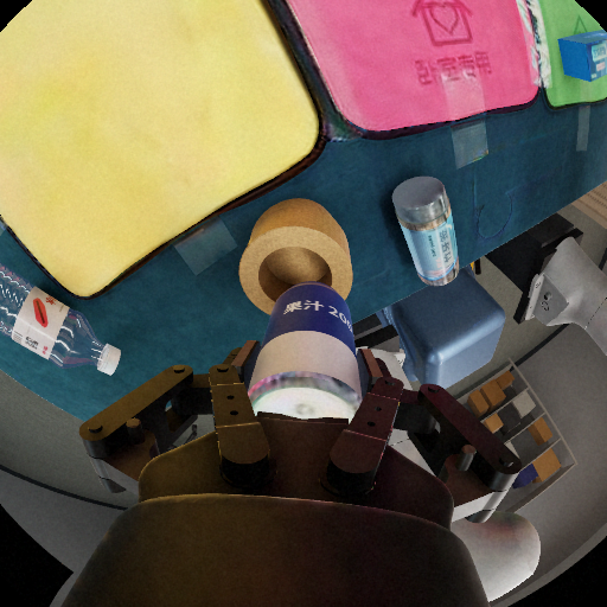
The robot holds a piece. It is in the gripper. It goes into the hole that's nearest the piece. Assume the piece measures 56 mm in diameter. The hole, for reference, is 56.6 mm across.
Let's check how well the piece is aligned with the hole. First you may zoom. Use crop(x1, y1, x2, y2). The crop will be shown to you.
crop(160, 210, 430, 480)
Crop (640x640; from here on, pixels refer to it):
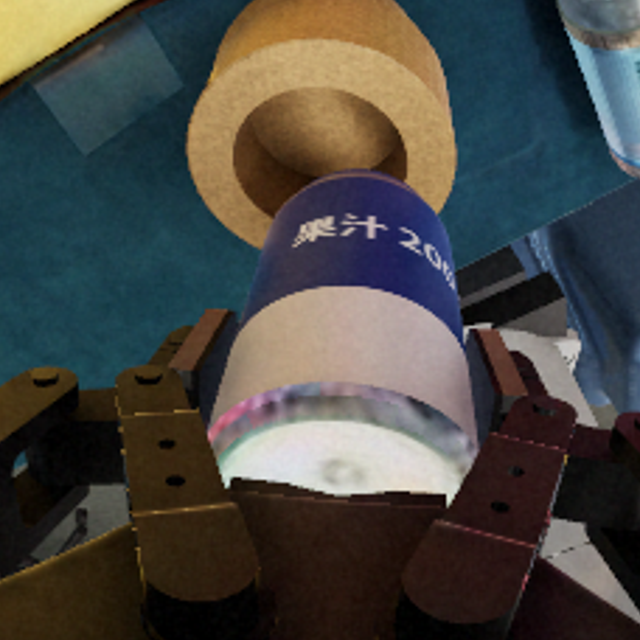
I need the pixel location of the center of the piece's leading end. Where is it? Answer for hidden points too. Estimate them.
[358, 240]
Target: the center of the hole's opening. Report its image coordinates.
[319, 165]
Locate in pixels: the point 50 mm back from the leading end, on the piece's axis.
[351, 342]
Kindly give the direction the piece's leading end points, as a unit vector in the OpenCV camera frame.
[0.06, -0.48, 0.87]
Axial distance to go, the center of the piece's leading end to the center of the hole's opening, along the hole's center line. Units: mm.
18 mm
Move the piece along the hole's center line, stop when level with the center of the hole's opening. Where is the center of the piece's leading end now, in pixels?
[360, 204]
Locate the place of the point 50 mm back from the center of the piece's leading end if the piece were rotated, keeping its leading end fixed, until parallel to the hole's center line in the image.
[350, 366]
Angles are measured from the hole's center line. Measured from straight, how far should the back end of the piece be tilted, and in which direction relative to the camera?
10°, away from the camera
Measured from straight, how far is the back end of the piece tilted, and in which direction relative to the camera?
10°, toward the camera
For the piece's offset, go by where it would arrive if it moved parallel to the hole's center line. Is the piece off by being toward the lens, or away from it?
Away from the lens, 14 mm.
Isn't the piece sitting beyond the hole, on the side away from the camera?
Yes
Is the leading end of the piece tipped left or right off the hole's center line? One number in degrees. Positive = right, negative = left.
1
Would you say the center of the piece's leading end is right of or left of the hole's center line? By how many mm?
right, 15 mm
